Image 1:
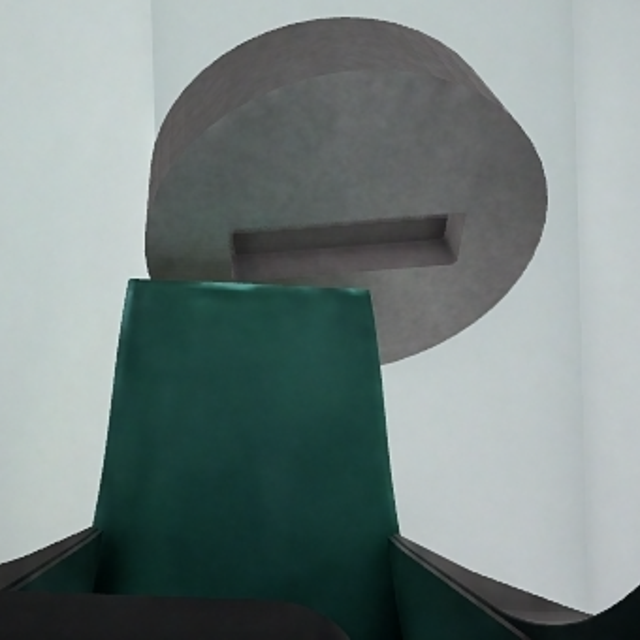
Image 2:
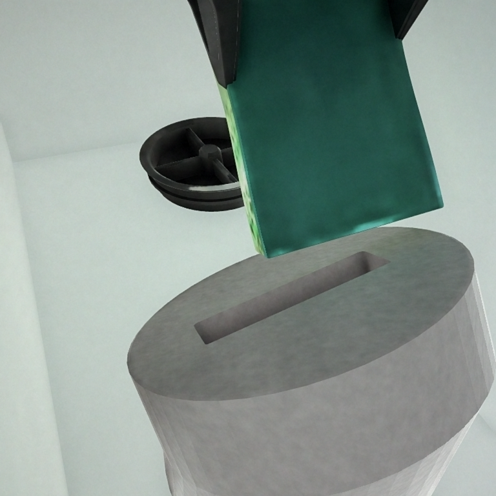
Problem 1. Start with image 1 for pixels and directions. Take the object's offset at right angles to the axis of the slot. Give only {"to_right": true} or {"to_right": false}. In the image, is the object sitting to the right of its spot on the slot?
{"to_right": false}
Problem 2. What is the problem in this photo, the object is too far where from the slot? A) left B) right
A
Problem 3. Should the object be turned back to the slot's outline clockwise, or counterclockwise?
counterclockwise
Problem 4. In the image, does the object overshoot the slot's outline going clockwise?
Yes.
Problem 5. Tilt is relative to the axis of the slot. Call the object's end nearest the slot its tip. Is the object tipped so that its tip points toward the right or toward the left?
Its tip points toward the right.
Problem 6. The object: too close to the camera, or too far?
Too far
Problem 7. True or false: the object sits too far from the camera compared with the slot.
True
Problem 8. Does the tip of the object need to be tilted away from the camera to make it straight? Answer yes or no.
yes
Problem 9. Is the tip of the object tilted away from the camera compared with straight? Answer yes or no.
no
